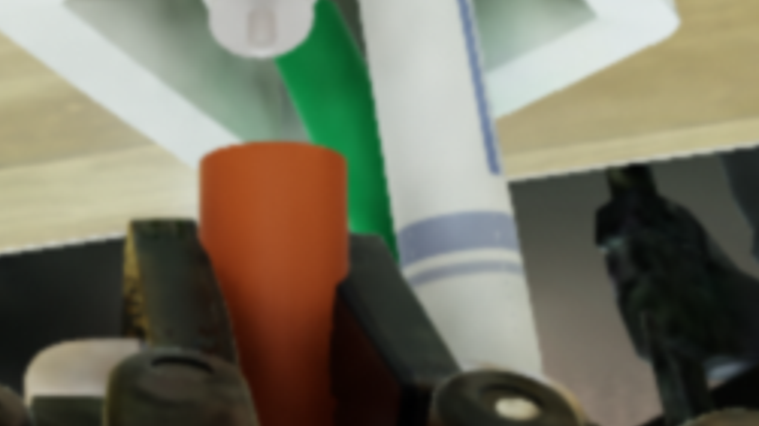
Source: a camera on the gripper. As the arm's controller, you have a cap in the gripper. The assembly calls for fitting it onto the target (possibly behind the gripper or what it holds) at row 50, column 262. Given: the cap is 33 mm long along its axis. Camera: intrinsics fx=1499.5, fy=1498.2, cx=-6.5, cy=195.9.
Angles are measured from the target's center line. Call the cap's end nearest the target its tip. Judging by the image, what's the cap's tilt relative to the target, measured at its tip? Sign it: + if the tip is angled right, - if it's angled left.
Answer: 3°
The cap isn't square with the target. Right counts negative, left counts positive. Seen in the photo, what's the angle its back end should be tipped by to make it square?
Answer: -3°
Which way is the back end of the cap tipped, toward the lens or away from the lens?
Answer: Away from the lens
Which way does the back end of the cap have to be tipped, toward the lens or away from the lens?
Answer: Toward the lens
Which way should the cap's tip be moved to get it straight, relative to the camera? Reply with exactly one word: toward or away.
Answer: away
